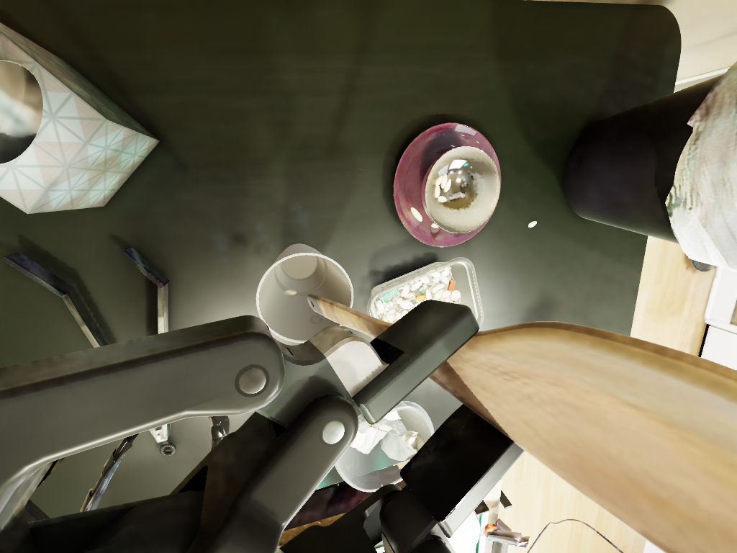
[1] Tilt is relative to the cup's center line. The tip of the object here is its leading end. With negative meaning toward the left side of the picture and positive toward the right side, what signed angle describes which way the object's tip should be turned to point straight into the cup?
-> +11°

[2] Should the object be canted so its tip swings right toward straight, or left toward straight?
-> Right

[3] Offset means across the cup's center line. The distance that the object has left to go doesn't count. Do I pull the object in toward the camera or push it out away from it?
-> Push it out away from the camera, 3.3 mm.

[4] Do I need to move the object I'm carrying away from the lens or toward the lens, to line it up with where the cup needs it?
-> I need to move it away from the lens.

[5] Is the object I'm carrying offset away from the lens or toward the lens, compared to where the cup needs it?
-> It's offset toward the lens.

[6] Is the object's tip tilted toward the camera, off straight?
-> No.

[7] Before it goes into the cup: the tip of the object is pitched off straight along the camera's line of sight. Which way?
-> Away from the lens

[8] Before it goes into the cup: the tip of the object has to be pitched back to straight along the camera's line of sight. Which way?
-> Toward the lens

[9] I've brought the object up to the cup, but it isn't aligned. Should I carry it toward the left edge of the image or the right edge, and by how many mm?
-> The left edge, 4.0 mm
